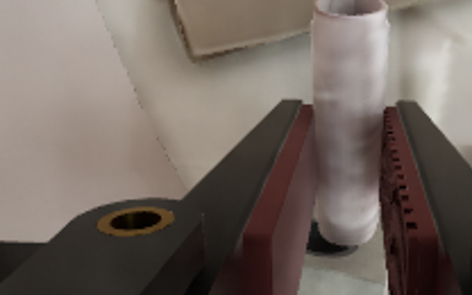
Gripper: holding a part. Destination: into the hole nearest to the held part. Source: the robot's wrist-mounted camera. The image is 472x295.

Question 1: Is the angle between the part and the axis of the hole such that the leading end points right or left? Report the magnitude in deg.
10° right

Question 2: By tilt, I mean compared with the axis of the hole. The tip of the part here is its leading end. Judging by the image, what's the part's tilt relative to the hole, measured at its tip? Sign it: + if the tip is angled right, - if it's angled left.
10°

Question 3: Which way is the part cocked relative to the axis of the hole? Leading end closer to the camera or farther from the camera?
Farther

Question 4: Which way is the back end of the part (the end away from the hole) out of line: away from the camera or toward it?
Toward it

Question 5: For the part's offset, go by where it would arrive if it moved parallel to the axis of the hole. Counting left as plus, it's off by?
-6.6 mm

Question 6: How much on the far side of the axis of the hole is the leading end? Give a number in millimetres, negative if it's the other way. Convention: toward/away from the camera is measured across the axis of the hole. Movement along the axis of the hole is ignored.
+0.4

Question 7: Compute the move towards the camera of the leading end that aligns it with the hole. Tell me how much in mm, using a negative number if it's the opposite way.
+0.4
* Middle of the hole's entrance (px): (317, 236)
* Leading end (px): (347, 227)
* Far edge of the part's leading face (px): (349, 209)
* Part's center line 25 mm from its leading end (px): (348, 139)
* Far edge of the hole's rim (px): (321, 222)
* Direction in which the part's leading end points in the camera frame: [-0.02, 0.81, 0.58]
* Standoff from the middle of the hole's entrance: 3.9 mm
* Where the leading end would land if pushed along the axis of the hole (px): (344, 241)
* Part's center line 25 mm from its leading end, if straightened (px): (370, 130)
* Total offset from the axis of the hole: 6.6 mm
